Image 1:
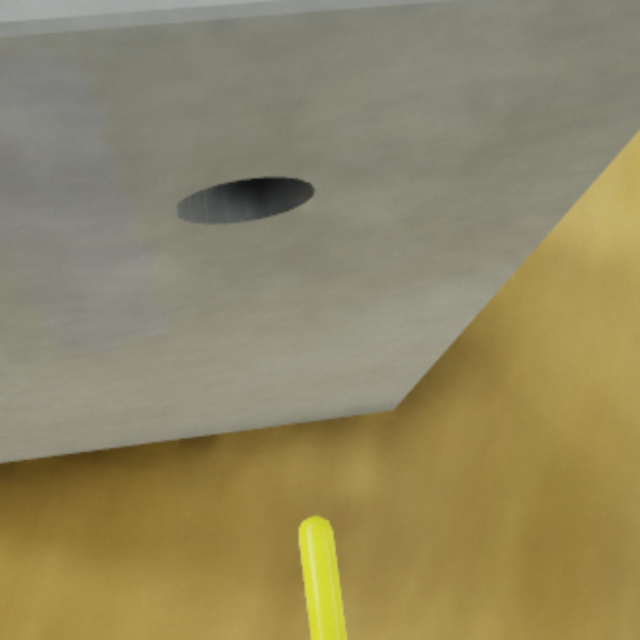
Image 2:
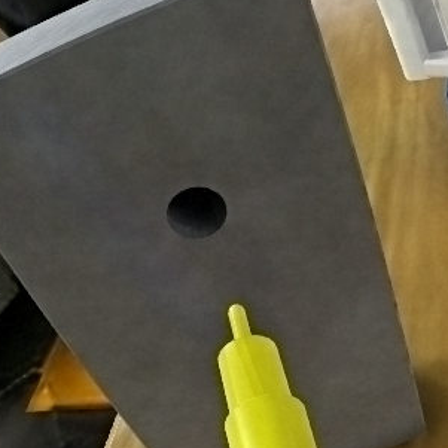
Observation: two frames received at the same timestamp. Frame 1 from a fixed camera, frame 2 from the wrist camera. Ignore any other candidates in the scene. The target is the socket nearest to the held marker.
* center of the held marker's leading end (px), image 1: (313, 516)
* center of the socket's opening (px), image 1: (244, 201)
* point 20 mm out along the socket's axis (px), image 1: (283, 470)
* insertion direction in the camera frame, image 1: [-0.17, -0.89, 0.42]
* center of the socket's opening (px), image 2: (196, 213)
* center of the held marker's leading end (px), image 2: (235, 306)
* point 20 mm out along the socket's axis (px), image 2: (209, 282)
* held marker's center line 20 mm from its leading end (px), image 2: (263, 415)
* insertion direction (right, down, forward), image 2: [-0.18, -0.61, 0.77]
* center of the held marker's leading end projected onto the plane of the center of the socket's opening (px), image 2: (216, 225)
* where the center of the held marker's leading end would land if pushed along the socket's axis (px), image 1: (268, 213)
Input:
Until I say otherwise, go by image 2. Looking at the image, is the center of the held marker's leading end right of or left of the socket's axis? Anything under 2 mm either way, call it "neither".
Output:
right
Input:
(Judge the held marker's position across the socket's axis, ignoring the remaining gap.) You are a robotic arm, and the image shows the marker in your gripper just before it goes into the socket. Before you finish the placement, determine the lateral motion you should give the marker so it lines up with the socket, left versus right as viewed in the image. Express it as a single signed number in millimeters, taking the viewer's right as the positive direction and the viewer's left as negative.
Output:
-3.1 mm
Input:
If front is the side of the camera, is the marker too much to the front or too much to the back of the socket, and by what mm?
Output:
Too much to the back, 3.2 mm.
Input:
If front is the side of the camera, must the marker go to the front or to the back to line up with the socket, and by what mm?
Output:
To the front, 3.2 mm.
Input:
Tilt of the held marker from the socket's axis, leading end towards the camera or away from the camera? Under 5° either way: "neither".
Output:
towards
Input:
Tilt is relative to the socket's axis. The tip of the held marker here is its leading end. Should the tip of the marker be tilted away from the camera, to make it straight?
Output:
Yes
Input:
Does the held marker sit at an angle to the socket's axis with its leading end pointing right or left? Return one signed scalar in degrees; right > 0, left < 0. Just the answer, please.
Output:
-1
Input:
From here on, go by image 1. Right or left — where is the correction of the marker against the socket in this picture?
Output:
Left
